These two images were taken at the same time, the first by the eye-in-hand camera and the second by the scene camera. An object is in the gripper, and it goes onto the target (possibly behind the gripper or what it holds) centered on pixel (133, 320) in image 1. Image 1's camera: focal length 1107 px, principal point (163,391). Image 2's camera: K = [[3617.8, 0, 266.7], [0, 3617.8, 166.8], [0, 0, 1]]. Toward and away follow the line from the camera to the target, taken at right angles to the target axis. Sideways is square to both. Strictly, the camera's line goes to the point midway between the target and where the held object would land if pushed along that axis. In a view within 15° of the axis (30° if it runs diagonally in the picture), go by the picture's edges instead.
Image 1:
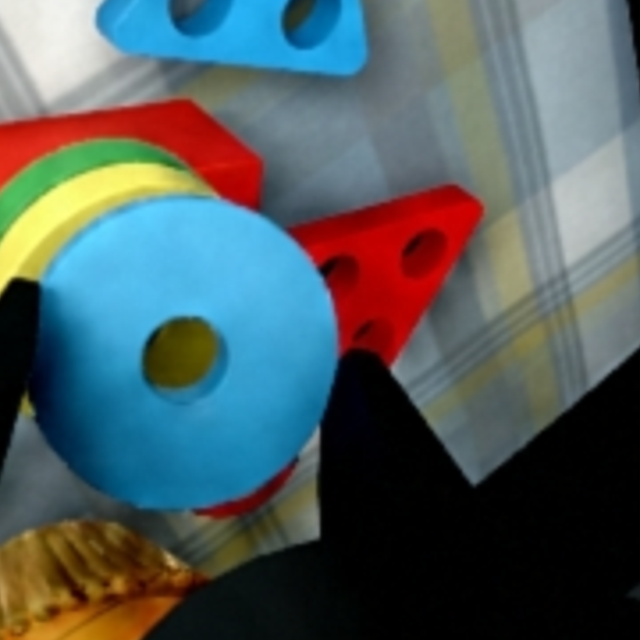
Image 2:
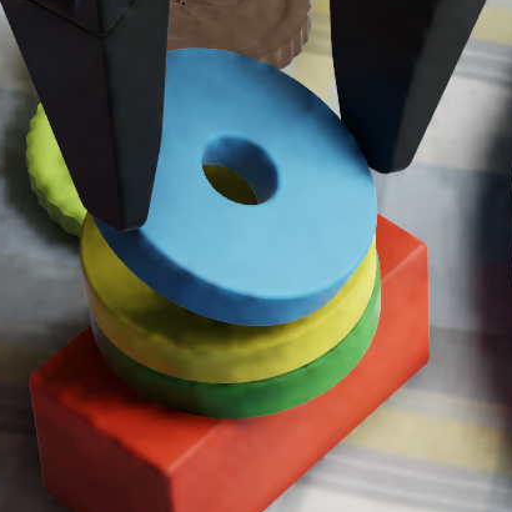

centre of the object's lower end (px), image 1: (175,348)
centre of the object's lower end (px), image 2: (219,199)
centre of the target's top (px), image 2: (227,236)
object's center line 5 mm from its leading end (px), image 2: (232,180)
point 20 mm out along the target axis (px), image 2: (220,144)
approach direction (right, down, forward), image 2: [0.04, 0.68, 0.74]
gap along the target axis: 10.5 mm
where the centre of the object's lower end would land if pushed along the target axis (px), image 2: (223,247)
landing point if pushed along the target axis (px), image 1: (146,311)

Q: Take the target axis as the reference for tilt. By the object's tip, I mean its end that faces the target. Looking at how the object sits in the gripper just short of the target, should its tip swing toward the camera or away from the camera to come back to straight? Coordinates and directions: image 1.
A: Its tip should swing 26° toward the camera.

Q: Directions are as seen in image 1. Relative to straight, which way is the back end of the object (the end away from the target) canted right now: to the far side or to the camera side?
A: Camera side
